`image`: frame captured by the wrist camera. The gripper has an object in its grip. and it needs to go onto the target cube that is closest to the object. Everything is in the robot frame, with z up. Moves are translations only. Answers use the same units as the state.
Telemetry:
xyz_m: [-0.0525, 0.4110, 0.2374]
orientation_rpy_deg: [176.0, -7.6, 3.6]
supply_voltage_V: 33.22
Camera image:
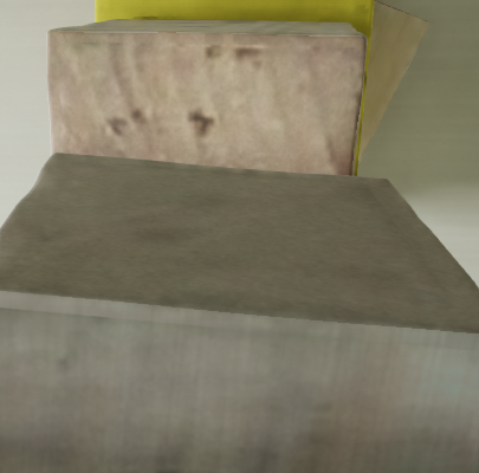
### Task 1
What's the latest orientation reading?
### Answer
[176.0, -7.6, 3.6]

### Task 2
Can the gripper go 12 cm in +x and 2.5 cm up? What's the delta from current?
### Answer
[0.1200, 0.0000, 0.0250]
